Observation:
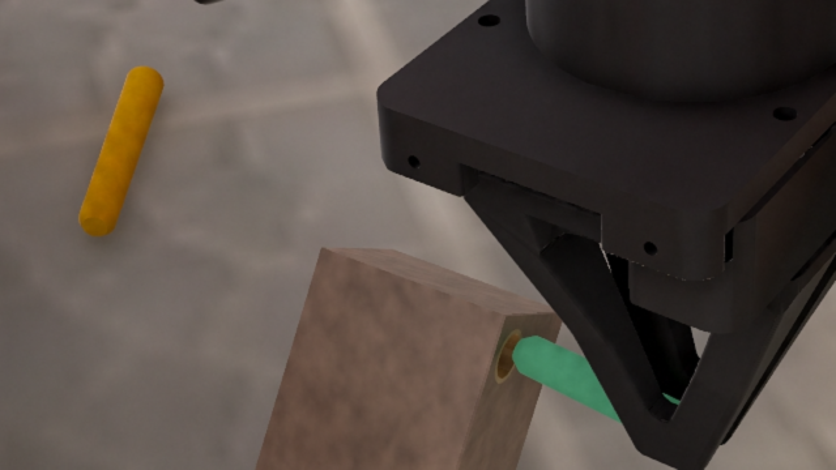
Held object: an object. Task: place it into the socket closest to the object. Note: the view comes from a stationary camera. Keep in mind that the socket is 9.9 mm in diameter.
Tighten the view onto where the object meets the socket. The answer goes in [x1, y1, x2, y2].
[460, 280, 620, 440]
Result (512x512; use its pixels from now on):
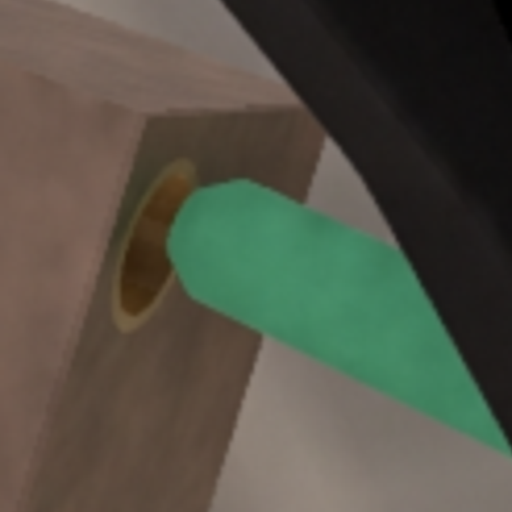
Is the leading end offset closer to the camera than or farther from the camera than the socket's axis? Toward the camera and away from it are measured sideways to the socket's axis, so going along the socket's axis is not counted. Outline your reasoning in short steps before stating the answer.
Leading end at (189, 224), socket at (155, 245)
Gap along the axis ≈ 1.1 mm
Pushed straight in, it lands at (174, 218)
Its miss has a component of 8.6 px farther from the camera
Scale that way ≈ 5.11 px/mm
Offset = 8.6 / 5.11 = 1.7 mm
Answer: farther
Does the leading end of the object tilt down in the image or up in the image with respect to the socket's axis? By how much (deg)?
up, 5°
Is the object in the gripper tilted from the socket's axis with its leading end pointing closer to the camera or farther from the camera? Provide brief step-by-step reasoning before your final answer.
Leading end at (189, 224)
20 mm back along its center line: (447, 347)
If it were straight, that would be at (463, 327)
The difference has a component of 6.2 px closer to the camera
At about 4.52 px/mm, that's 6.2 / 4.52 = 1.4 mm
Its rear end leans asin(1.4 / 20) = 4° that way, so its leading end points farther from the camera
Answer: farther
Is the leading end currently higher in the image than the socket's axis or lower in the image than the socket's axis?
higher
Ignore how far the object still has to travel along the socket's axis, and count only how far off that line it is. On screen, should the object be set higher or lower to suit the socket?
lower
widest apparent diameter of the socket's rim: 152 px
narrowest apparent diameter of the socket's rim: 51 px
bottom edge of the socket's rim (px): (128, 316)
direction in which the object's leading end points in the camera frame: [-0.81, -0.37, 0.46]
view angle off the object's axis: 67°
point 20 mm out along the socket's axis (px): (429, 348)
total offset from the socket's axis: 2.7 mm
